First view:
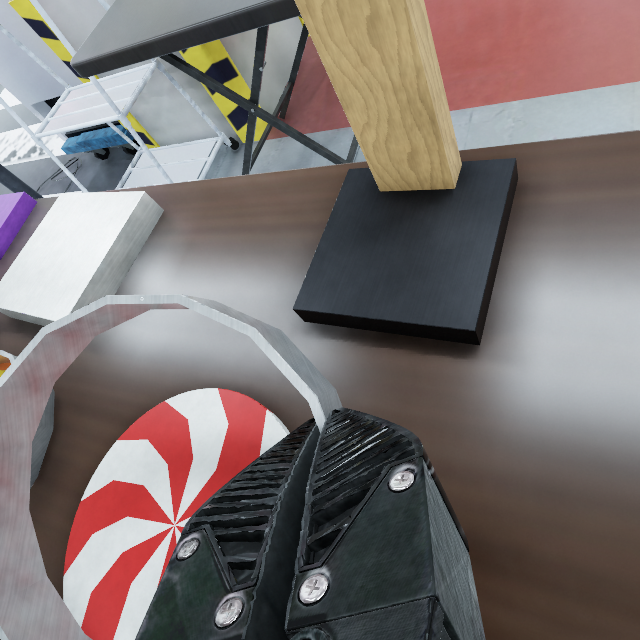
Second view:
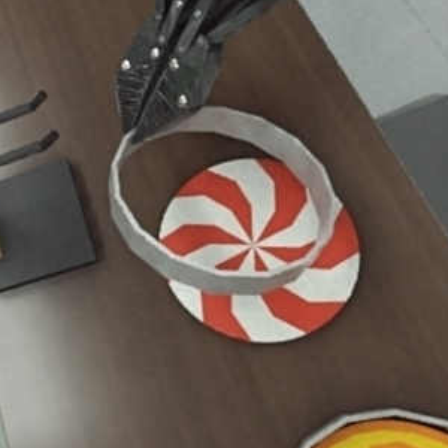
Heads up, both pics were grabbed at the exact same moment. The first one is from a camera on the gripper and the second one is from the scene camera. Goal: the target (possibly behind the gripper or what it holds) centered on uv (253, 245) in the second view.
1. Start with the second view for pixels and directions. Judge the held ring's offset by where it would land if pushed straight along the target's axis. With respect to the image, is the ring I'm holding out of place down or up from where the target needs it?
up

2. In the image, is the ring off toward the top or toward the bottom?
Top

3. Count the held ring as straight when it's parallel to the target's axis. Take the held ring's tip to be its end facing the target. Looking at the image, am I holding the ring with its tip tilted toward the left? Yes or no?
Yes

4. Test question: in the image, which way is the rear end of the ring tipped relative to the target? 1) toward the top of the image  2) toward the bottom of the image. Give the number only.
1

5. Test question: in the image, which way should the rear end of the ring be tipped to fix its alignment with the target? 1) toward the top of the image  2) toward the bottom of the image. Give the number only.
2

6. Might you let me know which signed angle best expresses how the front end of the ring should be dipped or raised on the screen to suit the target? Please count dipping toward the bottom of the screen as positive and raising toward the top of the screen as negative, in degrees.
-20.0°

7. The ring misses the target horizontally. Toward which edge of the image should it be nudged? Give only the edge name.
right

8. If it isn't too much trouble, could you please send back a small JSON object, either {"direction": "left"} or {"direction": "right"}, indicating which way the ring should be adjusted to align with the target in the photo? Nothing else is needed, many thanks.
{"direction": "right"}
